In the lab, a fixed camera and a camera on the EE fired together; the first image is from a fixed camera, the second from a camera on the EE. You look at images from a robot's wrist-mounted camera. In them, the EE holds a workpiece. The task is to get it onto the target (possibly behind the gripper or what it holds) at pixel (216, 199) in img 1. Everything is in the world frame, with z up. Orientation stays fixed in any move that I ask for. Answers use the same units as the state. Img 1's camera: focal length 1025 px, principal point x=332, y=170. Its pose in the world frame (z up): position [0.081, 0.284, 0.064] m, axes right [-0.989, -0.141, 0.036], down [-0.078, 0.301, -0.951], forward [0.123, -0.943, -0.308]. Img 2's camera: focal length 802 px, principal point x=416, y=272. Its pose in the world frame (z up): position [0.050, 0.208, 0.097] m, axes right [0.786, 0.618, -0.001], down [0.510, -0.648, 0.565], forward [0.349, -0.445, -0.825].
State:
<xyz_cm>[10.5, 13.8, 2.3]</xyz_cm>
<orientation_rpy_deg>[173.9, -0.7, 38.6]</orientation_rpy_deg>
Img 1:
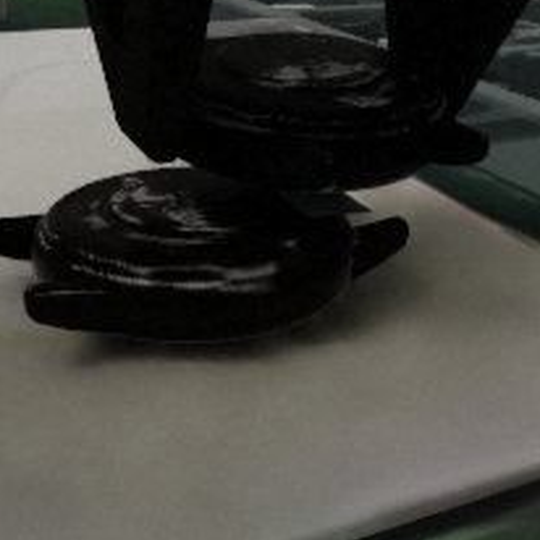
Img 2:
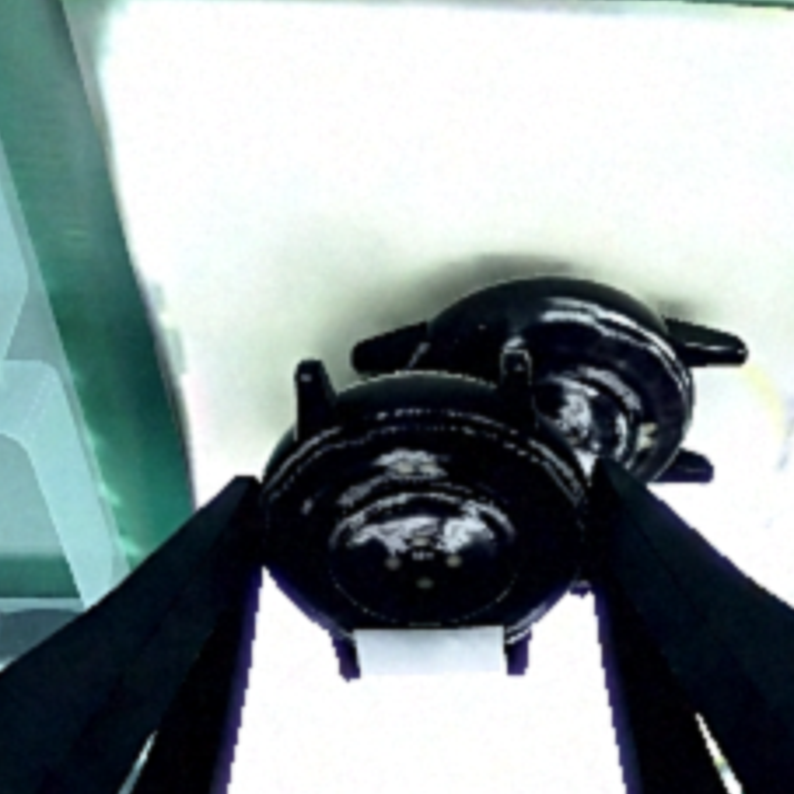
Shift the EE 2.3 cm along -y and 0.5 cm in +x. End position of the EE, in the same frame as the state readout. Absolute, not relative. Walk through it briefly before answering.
Now at [10.5, 13.8, 2.3]
Move by [0.5, -2.3, 0.0]
x: 10.5 + 0.5 = 11.0
y: 13.8 - 2.3 = 11.5
z: 2.3 + 0.0 = 2.3
Answer: [11.0, 11.5, 2.3]
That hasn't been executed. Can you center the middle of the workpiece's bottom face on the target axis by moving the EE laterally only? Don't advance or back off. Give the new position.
[11.4, 15.1, 2.3]
